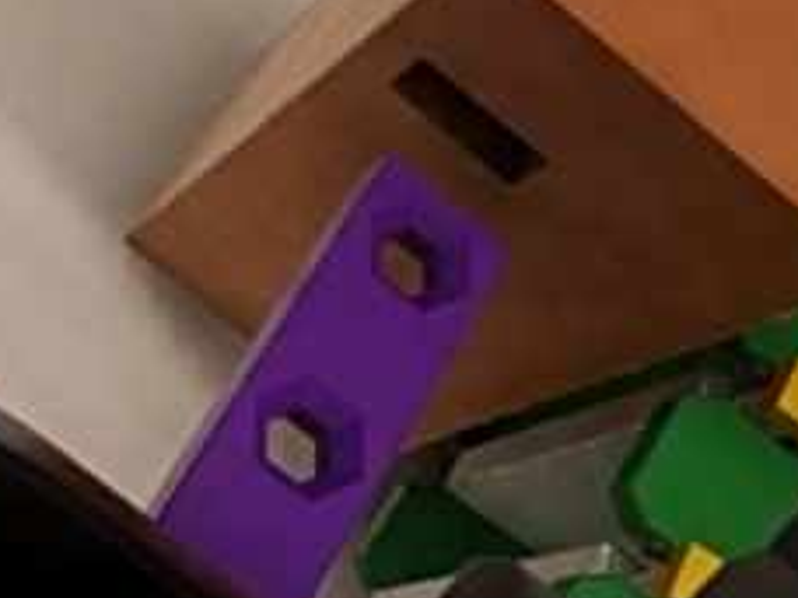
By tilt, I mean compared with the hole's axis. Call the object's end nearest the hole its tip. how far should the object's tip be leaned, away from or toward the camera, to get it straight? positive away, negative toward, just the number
-10°
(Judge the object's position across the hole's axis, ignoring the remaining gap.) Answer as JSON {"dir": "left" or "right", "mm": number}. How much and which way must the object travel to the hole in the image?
{"dir": "left", "mm": 1.7}
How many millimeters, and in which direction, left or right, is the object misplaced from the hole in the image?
1.7 mm, right
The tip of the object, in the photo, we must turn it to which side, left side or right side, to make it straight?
right
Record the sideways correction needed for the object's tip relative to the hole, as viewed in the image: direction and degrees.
Right, 2°
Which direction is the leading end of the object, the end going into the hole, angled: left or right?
left
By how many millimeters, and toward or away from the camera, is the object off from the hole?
1.9 mm away from the camera.
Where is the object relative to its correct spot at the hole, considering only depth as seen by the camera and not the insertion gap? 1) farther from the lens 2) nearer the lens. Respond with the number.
1
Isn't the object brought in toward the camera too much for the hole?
No
